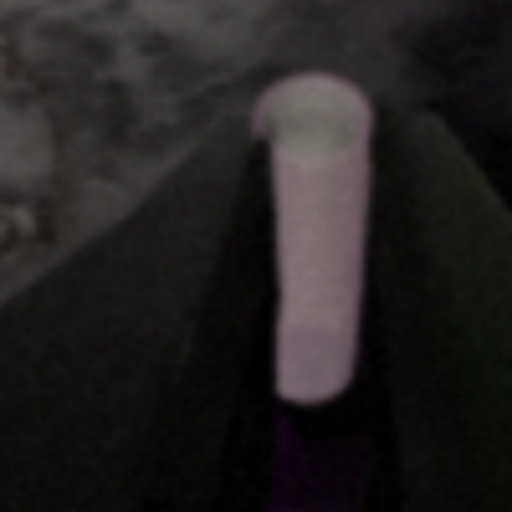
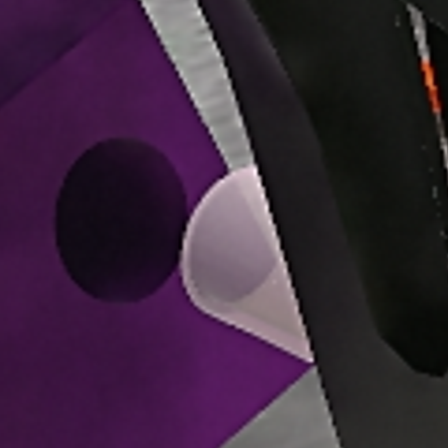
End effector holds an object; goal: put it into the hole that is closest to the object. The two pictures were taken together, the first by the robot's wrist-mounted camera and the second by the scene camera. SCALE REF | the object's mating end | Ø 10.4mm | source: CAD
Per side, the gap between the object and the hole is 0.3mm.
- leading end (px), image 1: (307, 361)
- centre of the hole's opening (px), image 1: (327, 396)
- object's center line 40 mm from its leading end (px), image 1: (312, 123)
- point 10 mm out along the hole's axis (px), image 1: (330, 378)
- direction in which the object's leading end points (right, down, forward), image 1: [0.06, 0.68, 0.73]
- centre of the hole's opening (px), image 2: (121, 220)
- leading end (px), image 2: (238, 239)
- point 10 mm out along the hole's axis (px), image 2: (213, 226)
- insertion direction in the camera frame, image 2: [-0.64, -0.01, 0.77]
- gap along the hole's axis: 9 mm
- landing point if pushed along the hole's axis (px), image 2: (160, 235)
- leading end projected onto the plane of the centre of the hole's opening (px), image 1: (306, 377)
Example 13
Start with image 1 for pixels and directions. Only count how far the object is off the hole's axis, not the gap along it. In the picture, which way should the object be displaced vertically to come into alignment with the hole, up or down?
Down
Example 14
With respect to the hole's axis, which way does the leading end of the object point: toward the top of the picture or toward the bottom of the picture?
down
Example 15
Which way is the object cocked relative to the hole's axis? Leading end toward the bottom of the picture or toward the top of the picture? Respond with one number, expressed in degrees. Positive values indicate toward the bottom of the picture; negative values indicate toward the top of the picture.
17.8
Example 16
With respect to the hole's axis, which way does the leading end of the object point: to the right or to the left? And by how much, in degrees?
left, 0.6°
